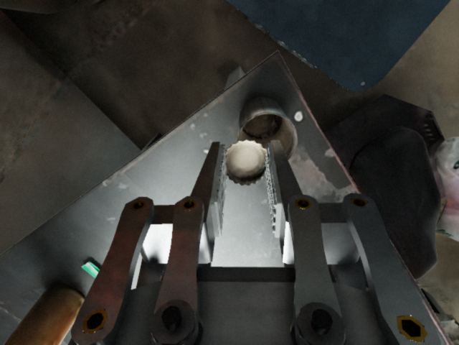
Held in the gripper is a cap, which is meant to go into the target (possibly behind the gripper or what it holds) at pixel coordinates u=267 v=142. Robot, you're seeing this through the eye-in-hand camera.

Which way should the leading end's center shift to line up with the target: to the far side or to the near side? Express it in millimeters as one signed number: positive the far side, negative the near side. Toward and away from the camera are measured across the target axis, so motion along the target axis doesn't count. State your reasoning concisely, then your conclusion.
Leading end at (246,160), target at (267,142)
Gap along the axis ≈ 7.9 mm
Pushed straight in, it lands at (245,154)
Its miss has a component of 9.1 px to the far side
Scale that way ≈ 1.46 px/mm
Offset = 9.1 / 1.46 = 6.2 mm
Final answer: -6.2

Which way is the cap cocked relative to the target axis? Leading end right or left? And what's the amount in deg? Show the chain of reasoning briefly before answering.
Leading end at (246,160)
10 mm back along its center line: (245,166)
If it were straight, that would be at (246,167)
The difference has a component of 0.2 px left
At about 1.72 px/mm, that's 0.2 / 1.72 = 0.1 mm
Its rear end leans asin(0.1 / 10) = 1° that way, so its leading end points right
Final answer: Right, 1 degree

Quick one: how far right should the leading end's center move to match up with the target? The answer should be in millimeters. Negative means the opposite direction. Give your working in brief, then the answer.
Leading end at (246,160), target at (267,142)
Gap along the axis ≈ 7.9 mm
Pushed straight in, it lands at (245,154)
Its miss has a component of 22.9 px left
Scale that way ≈ 1.59 px/mm
Offset = 22.9 / 1.59 = 14.4 mm
Final answer: +14.4

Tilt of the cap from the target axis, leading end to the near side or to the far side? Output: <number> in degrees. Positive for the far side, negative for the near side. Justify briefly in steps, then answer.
If it were straight, the cap would be seen about 25° from end-on
It's seen about 21° from end-on
Its rear end leans 25 - 21 = 4° to the near side, so its leading end points to the far side
Final answer: +4

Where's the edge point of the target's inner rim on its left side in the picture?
(238,147)

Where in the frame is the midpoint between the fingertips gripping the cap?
(246,160)

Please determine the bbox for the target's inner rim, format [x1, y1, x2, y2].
[237, 113, 296, 168]

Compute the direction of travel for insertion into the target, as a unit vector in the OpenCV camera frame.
[0.04, -0.46, 0.89]

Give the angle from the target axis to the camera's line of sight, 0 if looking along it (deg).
21 degrees

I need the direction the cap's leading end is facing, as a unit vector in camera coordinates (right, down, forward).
[0.06, -0.40, 0.92]

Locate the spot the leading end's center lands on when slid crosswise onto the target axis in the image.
(268,147)
